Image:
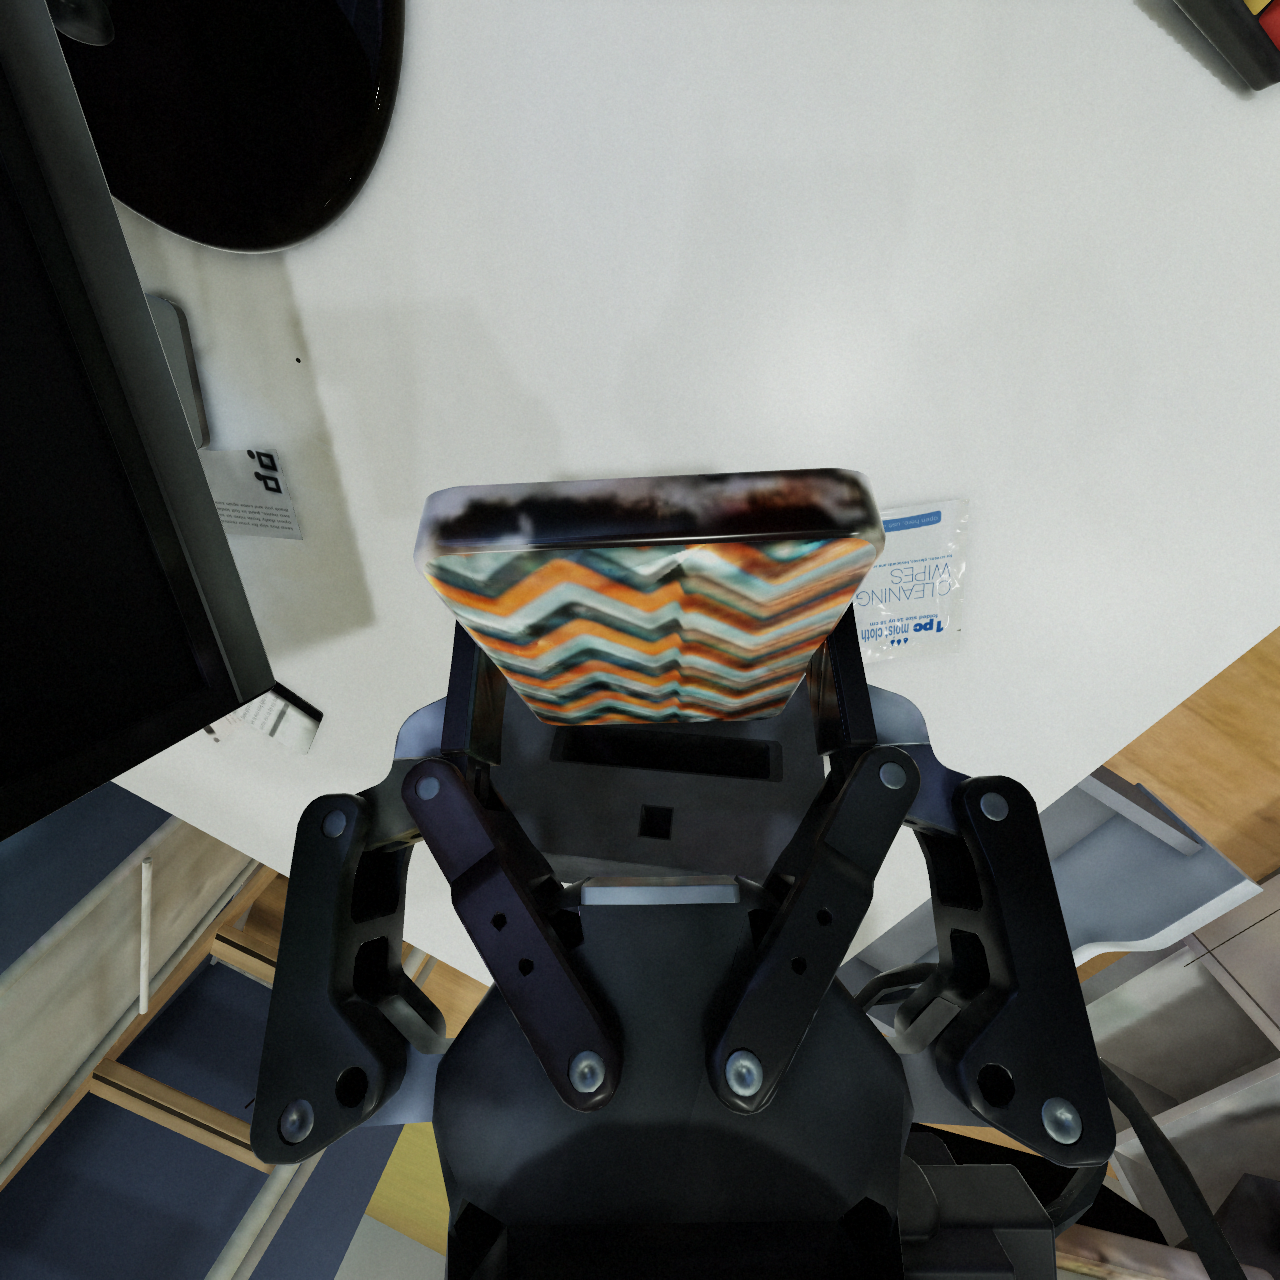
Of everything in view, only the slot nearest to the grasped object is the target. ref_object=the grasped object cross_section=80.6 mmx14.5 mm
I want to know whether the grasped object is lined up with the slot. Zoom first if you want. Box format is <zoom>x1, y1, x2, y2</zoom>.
<zoom>380, 360, 930, 910</zoom>
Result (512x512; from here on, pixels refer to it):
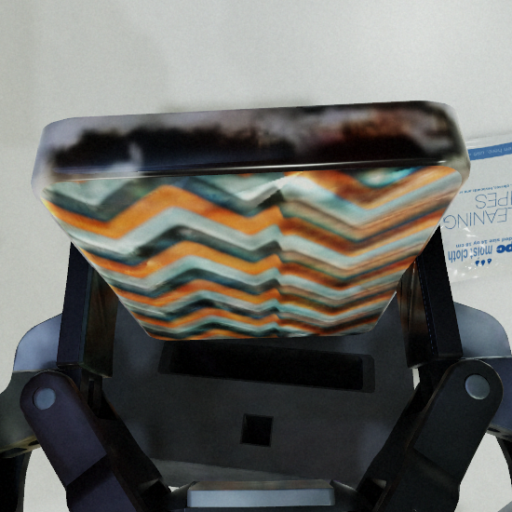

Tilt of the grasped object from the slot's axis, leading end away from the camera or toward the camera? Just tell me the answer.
Away

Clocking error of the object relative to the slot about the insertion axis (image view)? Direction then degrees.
CCW 7.5 deg

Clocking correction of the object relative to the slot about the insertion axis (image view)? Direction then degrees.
CW 7.5 deg

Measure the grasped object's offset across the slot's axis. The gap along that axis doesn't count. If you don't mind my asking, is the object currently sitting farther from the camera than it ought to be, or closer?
farther

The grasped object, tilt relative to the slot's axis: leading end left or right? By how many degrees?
Left, 0.5 deg

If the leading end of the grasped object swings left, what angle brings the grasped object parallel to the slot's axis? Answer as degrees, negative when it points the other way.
-0.5
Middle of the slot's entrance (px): x=264, y=364
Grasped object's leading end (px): x=259, y=320
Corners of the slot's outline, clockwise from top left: x=175, y=340, x=362, y=356, x=363, y=390, x=167, y=372
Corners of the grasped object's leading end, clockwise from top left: x=160, y=304, x=358, y=298, x=363, y=336, x=158, y=341
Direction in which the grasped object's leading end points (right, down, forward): [0.06, 0.42, 0.90]
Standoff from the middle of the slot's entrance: 33 mm
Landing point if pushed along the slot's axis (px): x=263, y=359
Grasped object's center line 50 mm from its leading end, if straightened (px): x=249, y=233
